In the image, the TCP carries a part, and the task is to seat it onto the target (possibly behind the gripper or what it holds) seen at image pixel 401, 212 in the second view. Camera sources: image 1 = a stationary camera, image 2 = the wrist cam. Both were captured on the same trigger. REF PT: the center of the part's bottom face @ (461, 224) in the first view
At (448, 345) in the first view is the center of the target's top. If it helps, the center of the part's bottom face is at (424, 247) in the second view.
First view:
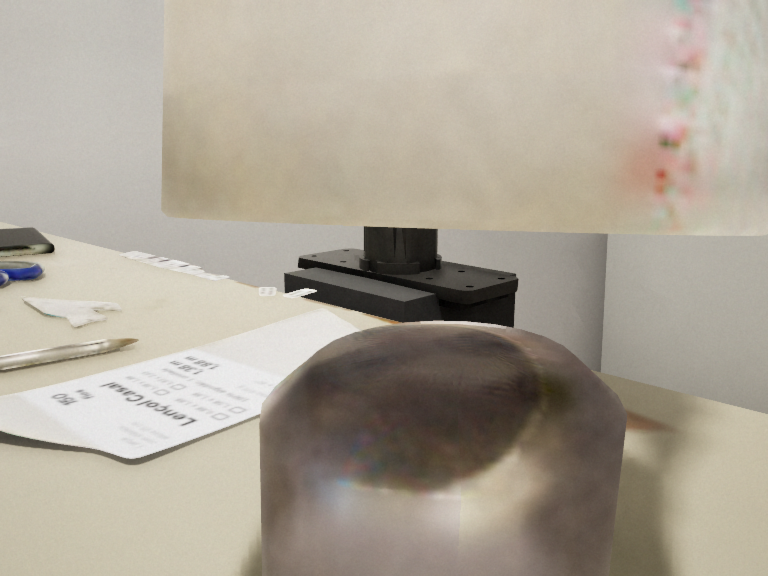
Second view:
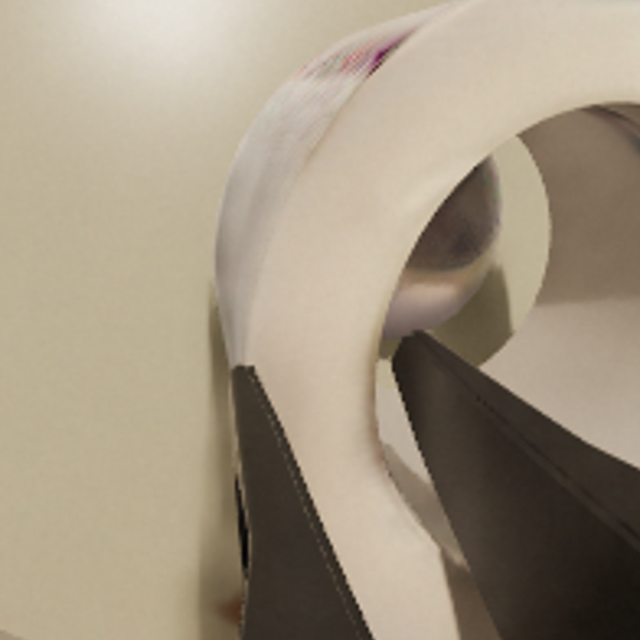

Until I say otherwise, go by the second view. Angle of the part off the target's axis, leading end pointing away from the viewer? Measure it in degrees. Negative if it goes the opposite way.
-2

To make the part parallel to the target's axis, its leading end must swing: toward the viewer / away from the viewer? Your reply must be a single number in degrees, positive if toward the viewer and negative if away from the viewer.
-2

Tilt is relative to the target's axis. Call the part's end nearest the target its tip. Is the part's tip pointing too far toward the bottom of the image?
No

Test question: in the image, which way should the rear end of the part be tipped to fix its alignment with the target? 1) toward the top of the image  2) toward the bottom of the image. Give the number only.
1

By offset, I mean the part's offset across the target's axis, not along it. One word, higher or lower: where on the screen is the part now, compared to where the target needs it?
lower

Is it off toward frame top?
No

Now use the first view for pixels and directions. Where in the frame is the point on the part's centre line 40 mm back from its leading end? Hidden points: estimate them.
(470, 21)

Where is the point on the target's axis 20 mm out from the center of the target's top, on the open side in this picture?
(450, 246)

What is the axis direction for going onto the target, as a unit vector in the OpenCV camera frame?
[0.00, 0.97, 0.22]

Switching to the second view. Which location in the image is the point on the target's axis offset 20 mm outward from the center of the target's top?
(421, 214)

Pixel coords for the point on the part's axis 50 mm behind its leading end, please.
(496, 290)

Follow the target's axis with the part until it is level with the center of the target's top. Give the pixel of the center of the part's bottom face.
(401, 242)

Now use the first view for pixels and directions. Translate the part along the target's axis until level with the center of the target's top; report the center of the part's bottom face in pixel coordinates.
(458, 333)

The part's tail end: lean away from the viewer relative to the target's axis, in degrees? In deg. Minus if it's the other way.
7

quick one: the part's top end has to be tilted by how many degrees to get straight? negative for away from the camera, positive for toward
+7°

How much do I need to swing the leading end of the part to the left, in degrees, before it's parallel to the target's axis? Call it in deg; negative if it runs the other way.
-1
